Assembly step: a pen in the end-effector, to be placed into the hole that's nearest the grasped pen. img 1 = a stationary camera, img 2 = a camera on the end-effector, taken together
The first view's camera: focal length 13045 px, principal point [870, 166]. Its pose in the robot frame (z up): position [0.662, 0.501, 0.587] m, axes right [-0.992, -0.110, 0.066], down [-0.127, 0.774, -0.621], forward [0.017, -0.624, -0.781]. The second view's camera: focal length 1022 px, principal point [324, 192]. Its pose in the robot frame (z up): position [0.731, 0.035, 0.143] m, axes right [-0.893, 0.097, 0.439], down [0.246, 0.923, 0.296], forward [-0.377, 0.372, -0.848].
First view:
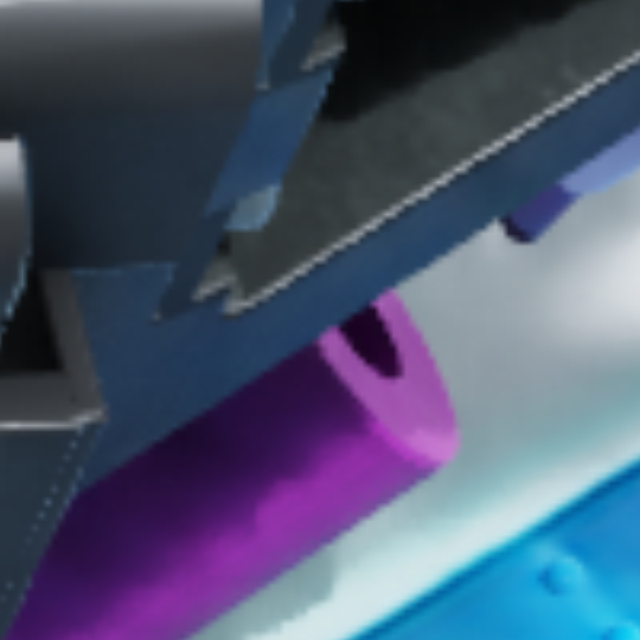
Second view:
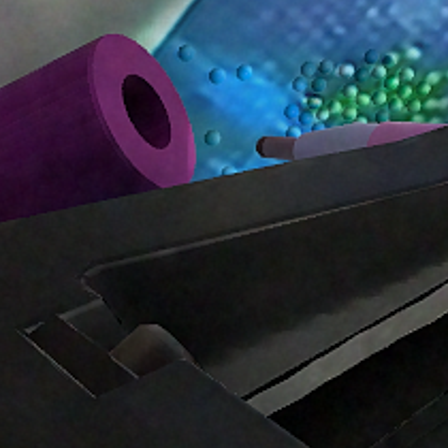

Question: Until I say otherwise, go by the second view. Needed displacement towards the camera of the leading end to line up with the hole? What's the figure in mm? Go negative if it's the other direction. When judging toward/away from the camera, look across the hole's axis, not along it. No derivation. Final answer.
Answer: -3.1

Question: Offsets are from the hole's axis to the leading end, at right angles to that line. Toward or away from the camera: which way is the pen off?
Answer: Toward the camera

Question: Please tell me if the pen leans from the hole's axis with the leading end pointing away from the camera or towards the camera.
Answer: away

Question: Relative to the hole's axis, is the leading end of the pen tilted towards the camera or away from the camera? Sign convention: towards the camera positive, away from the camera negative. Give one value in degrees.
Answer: -22

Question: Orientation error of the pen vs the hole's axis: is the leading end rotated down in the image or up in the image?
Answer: up

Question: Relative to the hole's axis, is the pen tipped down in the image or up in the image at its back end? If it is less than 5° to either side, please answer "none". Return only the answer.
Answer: down

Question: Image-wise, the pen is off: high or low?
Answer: Low
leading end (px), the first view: [516, 227]
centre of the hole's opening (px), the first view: [348, 305]
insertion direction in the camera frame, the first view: [-0.81, 0.54, 0.22]
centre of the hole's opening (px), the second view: [147, 111]
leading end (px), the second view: [261, 146]
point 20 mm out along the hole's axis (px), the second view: [292, 42]
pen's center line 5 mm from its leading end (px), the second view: [296, 149]
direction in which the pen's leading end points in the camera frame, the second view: [-0.80, -0.08, 0.59]
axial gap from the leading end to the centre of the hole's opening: 12.7 mm
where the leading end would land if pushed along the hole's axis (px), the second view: [169, 186]
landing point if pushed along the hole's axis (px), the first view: [326, 356]

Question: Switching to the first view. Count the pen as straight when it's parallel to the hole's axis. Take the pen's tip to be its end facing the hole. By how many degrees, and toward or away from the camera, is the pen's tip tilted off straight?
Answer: 29 degrees, away from the camera.

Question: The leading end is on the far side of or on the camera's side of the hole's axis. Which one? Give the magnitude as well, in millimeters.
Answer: 9.5 mm to the camera's side

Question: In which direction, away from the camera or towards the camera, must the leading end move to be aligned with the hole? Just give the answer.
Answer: away
